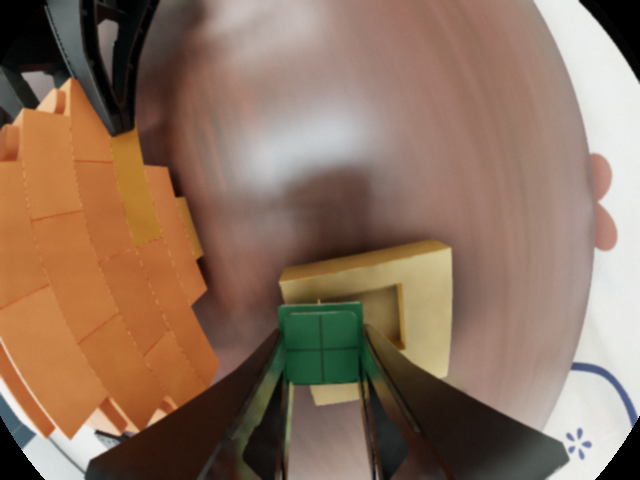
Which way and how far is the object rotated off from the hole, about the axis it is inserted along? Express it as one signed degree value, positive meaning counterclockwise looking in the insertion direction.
-8°

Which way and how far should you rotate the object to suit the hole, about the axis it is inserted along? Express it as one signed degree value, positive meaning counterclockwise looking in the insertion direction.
+8°

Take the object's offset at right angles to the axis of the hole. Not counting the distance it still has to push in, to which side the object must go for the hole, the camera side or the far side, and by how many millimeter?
To the far side, 4.1 mm.

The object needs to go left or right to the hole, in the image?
Right

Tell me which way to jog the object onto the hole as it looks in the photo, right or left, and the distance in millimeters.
Right, 19.3 millimeters

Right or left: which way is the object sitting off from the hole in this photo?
left

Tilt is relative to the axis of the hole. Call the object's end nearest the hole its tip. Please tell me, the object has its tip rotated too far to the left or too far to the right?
Too far to the left.

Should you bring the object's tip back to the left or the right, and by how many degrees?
The right, 3°

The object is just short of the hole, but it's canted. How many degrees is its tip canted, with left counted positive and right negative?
+3°

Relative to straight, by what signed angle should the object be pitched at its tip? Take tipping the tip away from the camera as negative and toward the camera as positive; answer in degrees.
+22°

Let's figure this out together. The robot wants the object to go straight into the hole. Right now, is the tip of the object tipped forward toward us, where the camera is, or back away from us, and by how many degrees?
Back away from us, 22 degrees.

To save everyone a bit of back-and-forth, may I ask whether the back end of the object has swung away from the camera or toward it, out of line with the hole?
Toward
